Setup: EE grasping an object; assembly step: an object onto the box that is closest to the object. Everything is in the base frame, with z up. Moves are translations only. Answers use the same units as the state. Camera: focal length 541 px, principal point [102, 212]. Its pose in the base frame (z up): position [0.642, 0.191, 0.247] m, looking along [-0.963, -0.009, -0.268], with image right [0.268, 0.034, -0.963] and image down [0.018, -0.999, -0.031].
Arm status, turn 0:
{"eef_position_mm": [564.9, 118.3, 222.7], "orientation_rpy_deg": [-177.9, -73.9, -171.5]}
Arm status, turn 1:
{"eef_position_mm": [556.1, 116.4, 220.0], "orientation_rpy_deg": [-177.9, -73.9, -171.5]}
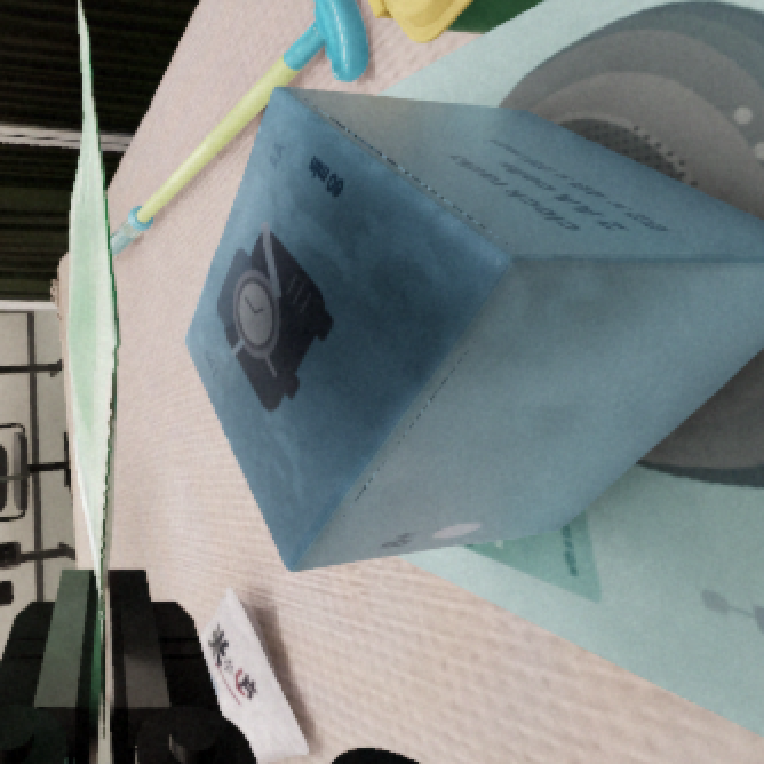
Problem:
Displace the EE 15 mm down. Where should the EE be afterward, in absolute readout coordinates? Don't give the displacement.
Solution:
[556.1, 116.4, 205.0]
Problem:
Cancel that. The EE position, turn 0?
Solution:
[564.9, 118.3, 222.7]
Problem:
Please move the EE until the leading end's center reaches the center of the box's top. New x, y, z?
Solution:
[547.8, 117.9, 178.0]
